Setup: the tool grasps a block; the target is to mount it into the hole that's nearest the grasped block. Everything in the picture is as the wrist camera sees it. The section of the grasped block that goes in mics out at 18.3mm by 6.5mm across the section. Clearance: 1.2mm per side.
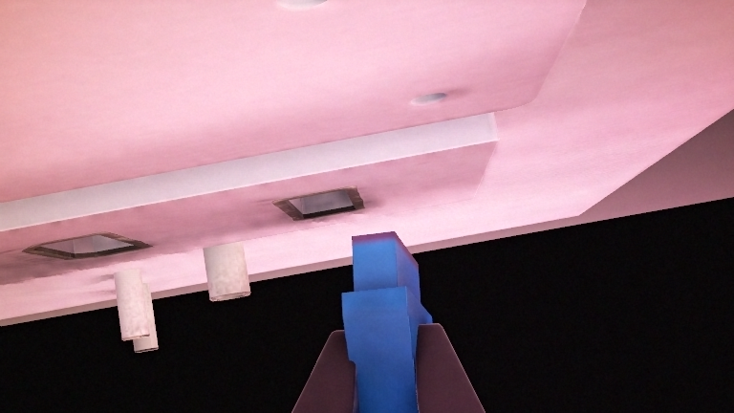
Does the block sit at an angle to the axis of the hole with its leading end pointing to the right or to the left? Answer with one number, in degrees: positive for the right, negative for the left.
7

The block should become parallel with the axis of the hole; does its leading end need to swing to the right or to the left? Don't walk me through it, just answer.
left

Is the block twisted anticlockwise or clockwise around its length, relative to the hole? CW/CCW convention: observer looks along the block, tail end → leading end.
anticlockwise

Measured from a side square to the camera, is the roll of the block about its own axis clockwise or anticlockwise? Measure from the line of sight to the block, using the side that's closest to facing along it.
anticlockwise

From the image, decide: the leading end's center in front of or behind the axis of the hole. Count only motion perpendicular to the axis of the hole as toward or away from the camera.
behind

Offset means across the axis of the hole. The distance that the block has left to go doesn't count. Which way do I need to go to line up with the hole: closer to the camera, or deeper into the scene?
Closer to the camera.

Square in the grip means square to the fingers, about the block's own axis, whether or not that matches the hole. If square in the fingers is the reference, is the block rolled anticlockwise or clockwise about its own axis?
anticlockwise

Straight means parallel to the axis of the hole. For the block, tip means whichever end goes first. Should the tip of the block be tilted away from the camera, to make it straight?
No

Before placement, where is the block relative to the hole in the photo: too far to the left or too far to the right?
It's too far to the right.
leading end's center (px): (386, 251)
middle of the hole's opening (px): (322, 205)
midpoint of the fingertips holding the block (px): (394, 335)
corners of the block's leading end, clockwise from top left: (351, 236), (394, 231), (418, 264), (379, 268)
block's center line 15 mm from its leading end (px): (391, 346)
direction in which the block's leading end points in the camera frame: [-0.04, -0.94, 0.34]
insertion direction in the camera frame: [-0.17, -0.97, 0.14]
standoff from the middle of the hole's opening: 8.3 mm
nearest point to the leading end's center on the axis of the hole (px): (332, 258)
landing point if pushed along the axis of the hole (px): (377, 199)
